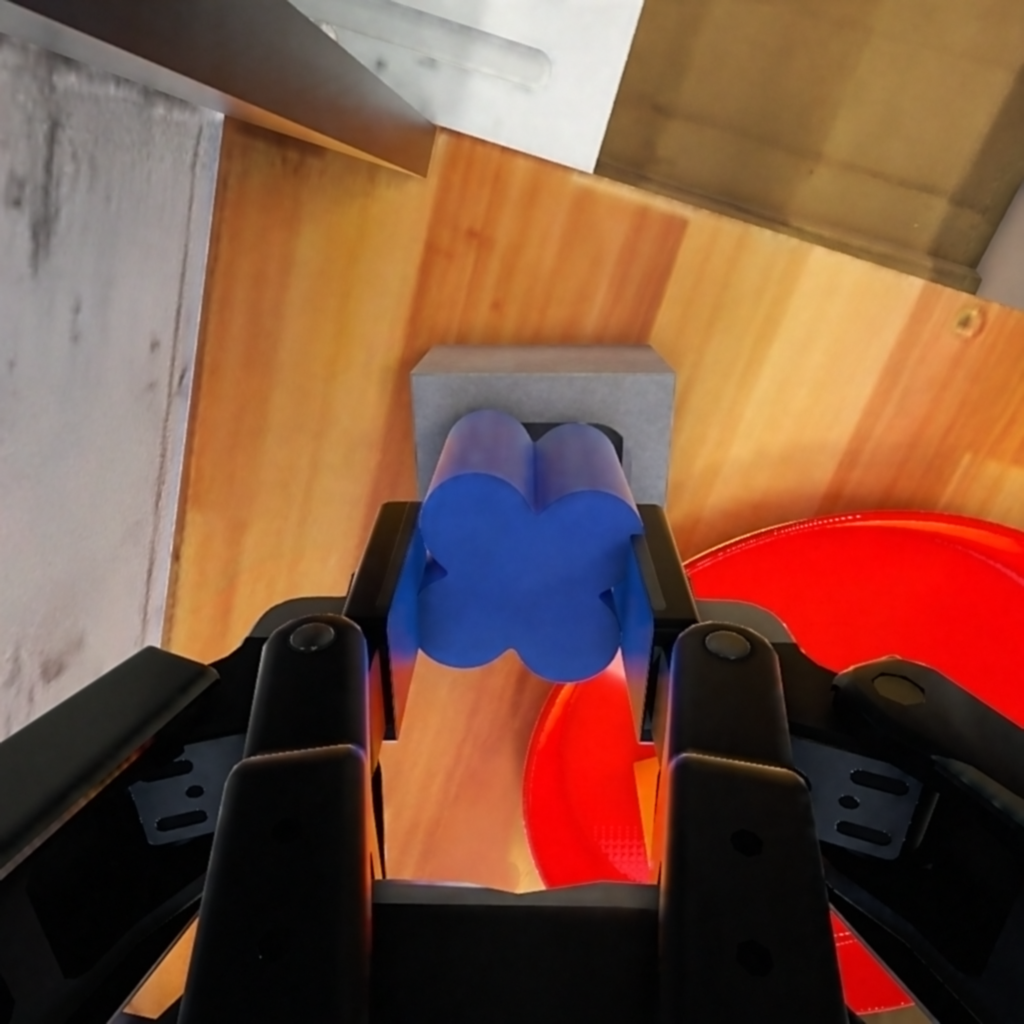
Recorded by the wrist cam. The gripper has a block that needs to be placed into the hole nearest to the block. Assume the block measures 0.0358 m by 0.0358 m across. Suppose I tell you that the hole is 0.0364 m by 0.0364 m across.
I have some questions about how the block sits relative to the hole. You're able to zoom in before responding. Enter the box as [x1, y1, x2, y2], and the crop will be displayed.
[410, 230, 810, 630]
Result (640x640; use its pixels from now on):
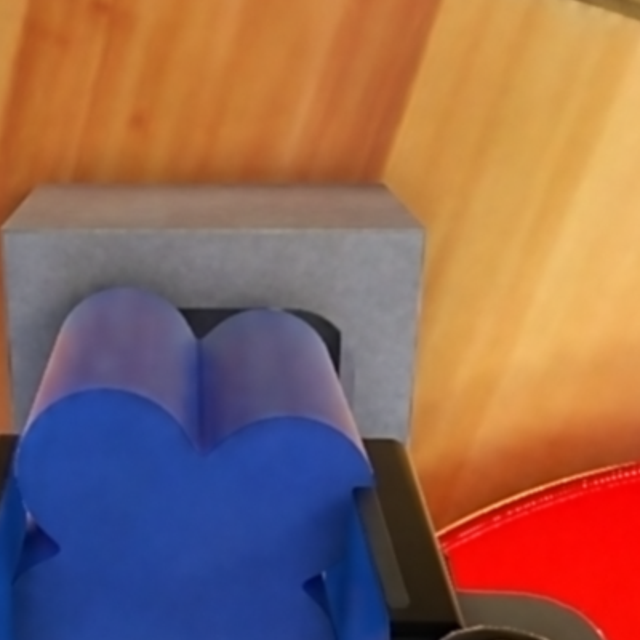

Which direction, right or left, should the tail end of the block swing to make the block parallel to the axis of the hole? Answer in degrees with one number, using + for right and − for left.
-0.8

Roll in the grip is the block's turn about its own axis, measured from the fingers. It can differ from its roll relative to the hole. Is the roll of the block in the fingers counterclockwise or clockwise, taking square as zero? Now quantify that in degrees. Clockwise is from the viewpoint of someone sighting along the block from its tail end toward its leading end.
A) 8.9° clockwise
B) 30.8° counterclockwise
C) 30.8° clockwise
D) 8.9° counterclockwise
A

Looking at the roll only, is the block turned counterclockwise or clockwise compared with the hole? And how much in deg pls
Clockwise, 9.1°

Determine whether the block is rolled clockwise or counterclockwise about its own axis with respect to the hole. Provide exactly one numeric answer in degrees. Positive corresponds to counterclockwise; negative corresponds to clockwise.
-9.1

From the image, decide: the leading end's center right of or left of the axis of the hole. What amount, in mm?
Left, 4.7 mm

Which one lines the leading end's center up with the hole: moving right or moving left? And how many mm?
Right, 4.7 mm

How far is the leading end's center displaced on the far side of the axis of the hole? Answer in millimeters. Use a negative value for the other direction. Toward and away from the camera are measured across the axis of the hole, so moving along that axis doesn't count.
-3.0

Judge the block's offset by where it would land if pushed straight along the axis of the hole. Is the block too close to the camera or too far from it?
Too close

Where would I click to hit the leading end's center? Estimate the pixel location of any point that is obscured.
[183, 428]

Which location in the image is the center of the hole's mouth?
[217, 437]

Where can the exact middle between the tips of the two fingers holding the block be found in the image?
[178, 507]

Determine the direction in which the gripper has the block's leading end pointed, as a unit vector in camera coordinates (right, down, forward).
[0.02, -0.38, 0.92]

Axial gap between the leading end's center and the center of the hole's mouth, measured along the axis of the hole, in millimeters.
4.6 mm

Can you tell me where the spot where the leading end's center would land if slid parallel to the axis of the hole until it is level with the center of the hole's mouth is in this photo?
[183, 416]

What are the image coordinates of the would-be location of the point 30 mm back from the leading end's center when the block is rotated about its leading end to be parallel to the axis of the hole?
[178, 526]
